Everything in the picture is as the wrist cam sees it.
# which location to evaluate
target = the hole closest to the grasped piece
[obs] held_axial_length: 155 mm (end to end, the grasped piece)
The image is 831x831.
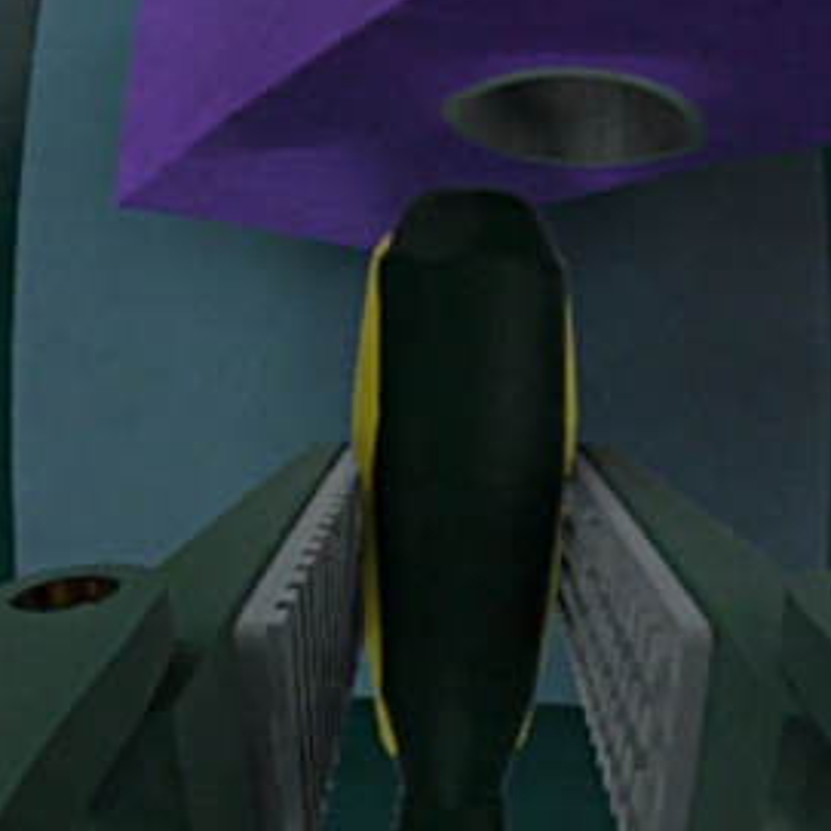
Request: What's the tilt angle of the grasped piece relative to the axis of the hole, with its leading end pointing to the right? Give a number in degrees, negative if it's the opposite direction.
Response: 0
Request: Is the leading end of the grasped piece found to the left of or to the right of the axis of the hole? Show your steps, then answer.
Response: Leading end at [472, 188], hole at [576, 122]
Gap along the axis ≈ 10.7 mm
Pushed straight in, it lands at [475, 110]
Its miss has a component of 101.5 px to the left
Scale that way ≈ 8.32 px/mm
Offset = 101.5 / 8.32 = 12.2 mm
So: left
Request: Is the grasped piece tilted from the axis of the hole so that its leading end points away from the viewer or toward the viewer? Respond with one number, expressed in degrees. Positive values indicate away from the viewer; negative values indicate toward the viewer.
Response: -9
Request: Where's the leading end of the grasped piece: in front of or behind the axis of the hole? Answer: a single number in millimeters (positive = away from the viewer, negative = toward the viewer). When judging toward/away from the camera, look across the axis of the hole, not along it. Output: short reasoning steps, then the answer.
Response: Leading end at [472, 188], hole at [576, 122]
Gap along the axis ≈ 10.7 mm
Pushed straight in, it lands at [475, 110]
Its miss has a component of 8.3 px toward the viewer
Scale that way ≈ 3.23 px/mm
Offset = 8.3 / 3.23 = 2.6 mm
So: -2.6
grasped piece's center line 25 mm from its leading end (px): [465, 389]
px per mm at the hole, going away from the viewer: 3.2
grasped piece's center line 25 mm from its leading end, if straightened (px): [464, 387]
